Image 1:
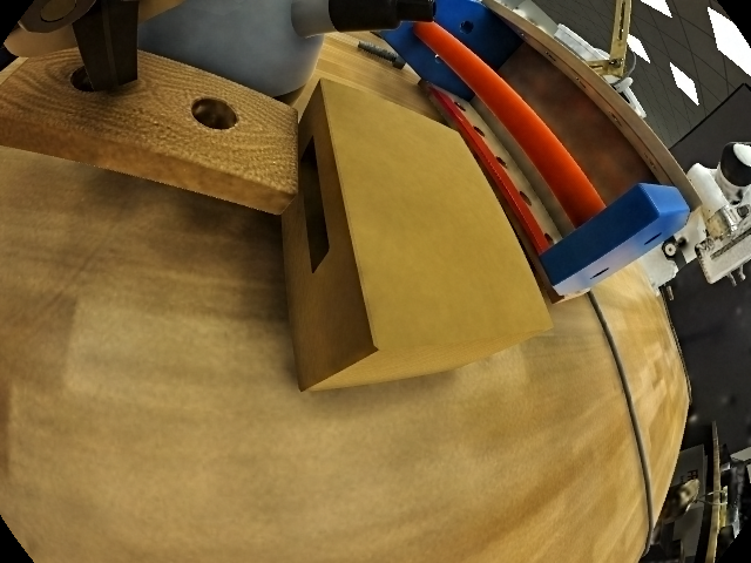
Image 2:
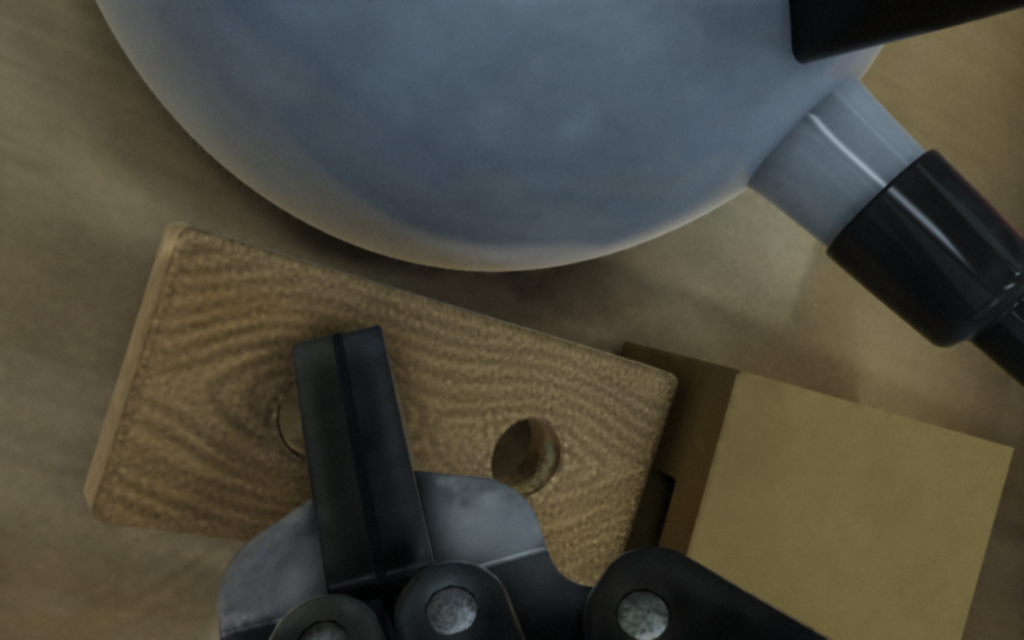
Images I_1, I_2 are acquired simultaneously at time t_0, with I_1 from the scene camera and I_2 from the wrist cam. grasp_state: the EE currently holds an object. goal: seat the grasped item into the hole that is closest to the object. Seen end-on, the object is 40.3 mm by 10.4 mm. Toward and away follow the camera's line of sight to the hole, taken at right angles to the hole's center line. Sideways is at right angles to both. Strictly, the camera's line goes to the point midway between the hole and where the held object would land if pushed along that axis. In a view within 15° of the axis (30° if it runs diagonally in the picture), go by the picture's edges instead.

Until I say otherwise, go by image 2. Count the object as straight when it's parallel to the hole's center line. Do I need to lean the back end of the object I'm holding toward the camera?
No.

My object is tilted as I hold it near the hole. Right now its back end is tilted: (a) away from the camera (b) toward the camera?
b

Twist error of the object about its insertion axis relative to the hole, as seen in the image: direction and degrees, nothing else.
clockwise 2.0°

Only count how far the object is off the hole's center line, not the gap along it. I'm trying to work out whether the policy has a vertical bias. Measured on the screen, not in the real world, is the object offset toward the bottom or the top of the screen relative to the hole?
Top
